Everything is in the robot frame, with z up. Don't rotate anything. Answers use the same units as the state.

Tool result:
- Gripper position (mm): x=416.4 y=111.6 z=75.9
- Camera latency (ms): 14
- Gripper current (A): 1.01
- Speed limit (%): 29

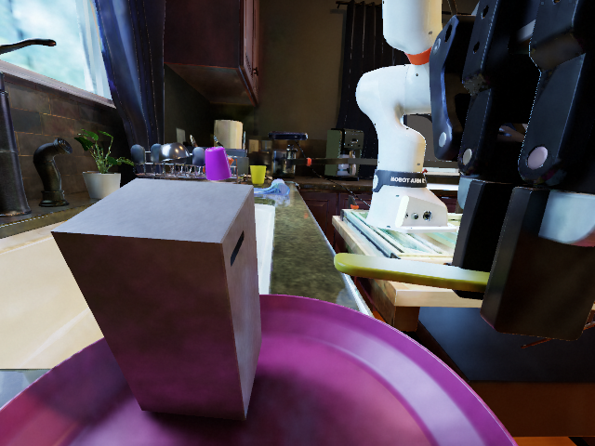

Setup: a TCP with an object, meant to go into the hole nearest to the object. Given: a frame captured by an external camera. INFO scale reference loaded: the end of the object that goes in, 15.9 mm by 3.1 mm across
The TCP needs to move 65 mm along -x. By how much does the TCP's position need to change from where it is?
x=-65.0 y=0.0 z=0.0
